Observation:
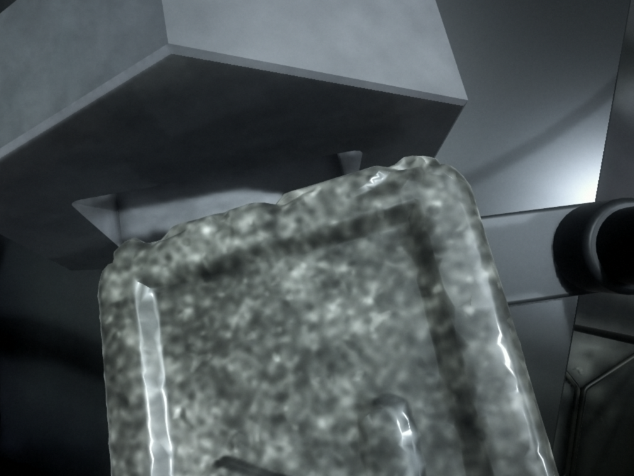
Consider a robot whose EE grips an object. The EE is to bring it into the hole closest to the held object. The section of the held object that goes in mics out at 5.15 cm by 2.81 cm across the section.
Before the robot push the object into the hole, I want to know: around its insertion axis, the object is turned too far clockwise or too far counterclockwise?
Too far counterclockwise
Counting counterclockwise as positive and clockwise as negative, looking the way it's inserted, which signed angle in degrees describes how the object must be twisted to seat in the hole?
-17°
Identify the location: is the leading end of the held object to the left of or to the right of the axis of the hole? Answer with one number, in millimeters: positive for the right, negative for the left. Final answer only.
9.5
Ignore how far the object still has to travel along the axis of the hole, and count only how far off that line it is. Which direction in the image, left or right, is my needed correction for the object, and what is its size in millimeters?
Left, 9.5 mm
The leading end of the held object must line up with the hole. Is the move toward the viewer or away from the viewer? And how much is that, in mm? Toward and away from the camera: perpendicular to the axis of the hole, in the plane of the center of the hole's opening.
21.1 mm away
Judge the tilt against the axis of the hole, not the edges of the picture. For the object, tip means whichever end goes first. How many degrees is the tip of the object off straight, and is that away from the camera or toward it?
2°, away from the camera
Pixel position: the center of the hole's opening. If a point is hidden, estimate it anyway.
(229, 204)
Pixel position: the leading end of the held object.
(288, 219)
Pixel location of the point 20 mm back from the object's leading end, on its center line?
(315, 349)
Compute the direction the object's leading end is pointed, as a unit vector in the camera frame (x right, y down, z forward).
[-0.20, -0.93, 0.30]
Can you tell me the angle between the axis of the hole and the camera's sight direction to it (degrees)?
69
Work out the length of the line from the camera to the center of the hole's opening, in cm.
10.2 cm
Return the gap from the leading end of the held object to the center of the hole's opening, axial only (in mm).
12.4
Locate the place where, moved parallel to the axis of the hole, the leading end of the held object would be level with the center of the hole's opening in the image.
(273, 147)
